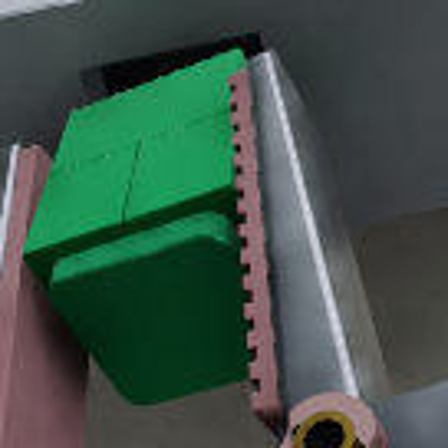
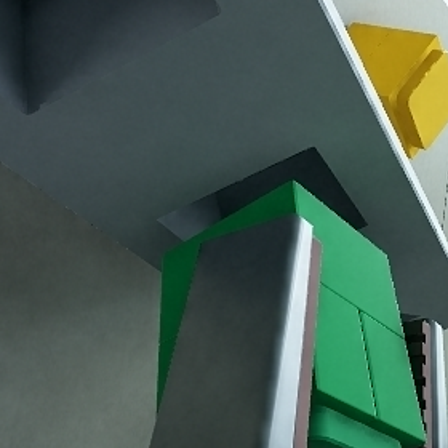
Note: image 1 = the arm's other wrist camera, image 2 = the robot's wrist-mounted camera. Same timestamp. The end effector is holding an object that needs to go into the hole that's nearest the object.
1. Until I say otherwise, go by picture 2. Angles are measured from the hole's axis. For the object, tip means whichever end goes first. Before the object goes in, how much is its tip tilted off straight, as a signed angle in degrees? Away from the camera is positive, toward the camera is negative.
+5°
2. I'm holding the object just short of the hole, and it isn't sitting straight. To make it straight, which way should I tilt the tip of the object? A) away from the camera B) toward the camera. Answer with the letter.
B
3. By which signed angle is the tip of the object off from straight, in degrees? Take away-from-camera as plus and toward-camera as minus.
+5°
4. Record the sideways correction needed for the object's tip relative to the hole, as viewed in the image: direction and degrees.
Left, 8°
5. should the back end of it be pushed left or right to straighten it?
right
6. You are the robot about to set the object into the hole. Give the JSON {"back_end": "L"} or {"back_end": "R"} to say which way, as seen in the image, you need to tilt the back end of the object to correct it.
{"back_end": "R"}
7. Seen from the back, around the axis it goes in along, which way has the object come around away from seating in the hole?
Counterclockwise
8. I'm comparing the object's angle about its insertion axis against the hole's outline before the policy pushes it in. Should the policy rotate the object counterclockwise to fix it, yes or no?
No.
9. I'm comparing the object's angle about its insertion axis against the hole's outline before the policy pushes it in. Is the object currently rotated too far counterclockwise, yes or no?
Yes.
